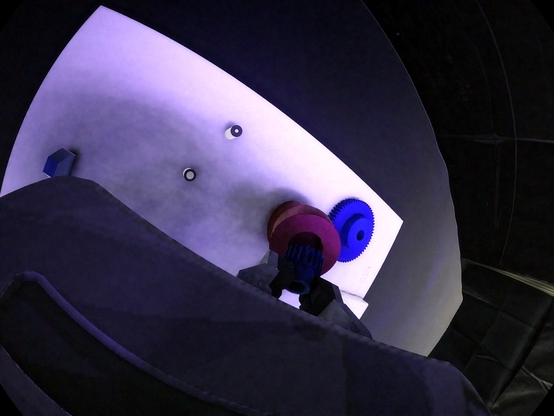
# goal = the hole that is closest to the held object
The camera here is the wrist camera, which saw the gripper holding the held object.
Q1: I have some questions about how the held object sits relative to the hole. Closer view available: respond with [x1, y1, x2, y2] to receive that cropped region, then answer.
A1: [240, 210, 360, 330]
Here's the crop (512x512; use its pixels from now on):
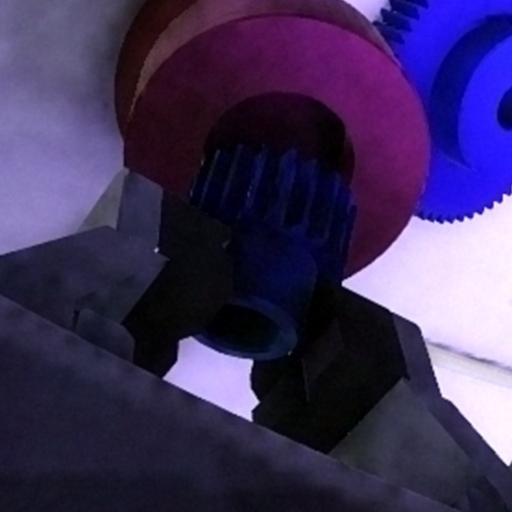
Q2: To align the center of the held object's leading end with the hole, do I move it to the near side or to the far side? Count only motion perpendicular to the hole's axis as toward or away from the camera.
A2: far side
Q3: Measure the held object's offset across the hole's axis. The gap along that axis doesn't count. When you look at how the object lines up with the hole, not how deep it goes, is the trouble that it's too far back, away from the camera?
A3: No
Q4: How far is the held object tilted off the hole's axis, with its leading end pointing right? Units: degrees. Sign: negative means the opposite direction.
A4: 18
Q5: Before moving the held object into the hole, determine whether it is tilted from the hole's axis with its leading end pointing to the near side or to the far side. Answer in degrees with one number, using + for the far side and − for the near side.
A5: -25
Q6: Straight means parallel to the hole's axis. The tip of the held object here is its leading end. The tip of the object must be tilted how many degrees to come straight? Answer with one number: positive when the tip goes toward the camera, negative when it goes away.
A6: -25°
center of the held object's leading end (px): (274, 199)
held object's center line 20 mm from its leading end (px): (238, 325)
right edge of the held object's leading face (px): (357, 207)
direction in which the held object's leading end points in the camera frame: [0.29, -0.63, 0.72]
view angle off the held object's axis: 53°
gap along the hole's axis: 20 mm
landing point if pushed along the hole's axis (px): (266, 144)
